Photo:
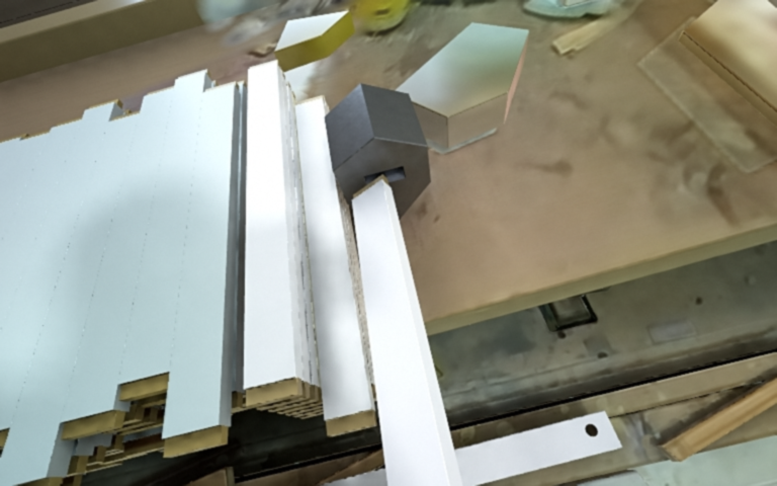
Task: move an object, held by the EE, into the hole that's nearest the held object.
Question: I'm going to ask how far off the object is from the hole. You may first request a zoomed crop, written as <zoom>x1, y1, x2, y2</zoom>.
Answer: <zoom>270, 140, 480, 350</zoom>
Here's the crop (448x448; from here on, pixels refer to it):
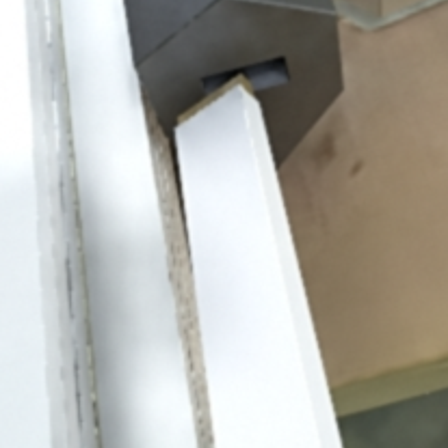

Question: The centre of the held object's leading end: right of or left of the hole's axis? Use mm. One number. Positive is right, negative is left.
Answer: -9.9

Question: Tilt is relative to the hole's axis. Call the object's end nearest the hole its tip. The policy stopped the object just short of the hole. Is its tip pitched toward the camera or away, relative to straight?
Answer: Its tip is pitched away from the camera.

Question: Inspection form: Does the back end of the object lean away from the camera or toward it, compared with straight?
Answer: The back end leans 9° toward the camera.

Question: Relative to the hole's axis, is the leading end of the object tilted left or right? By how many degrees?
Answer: 1° right

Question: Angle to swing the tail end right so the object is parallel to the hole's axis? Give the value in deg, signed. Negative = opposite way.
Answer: +1

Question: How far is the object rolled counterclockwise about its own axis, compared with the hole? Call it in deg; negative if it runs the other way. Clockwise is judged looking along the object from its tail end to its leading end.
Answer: +26

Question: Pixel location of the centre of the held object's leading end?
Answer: [213, 100]

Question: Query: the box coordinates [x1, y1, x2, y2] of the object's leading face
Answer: [177, 72, 251, 126]

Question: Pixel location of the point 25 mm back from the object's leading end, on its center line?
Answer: [225, 162]

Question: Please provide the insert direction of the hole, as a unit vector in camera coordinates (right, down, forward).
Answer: [-0.19, -0.83, 0.52]

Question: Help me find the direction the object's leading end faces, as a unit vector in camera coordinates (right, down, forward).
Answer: [-0.15, -0.74, 0.65]

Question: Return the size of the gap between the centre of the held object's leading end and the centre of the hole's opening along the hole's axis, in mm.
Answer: 3.4

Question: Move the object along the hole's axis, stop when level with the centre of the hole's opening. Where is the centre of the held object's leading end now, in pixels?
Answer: [211, 91]

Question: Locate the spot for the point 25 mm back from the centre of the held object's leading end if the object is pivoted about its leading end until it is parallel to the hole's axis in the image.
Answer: [229, 171]
